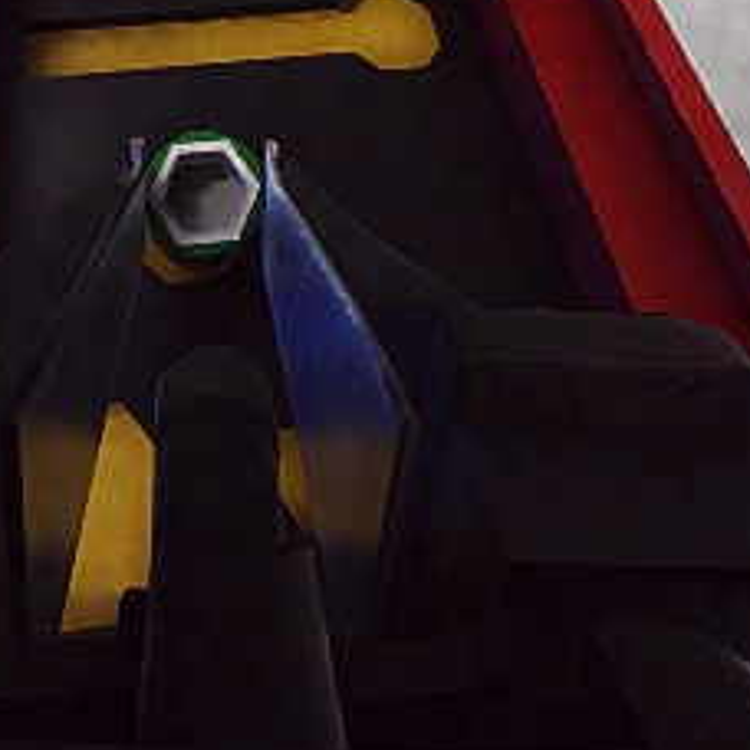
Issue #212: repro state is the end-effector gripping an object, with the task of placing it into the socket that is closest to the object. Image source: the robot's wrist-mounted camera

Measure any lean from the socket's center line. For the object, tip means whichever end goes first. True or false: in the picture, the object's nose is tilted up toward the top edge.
True

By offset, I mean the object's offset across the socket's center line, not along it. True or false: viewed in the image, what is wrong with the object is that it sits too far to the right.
True

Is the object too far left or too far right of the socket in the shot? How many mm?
Right, 3.0 mm

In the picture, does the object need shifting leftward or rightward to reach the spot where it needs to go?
It needs shifting leftward.
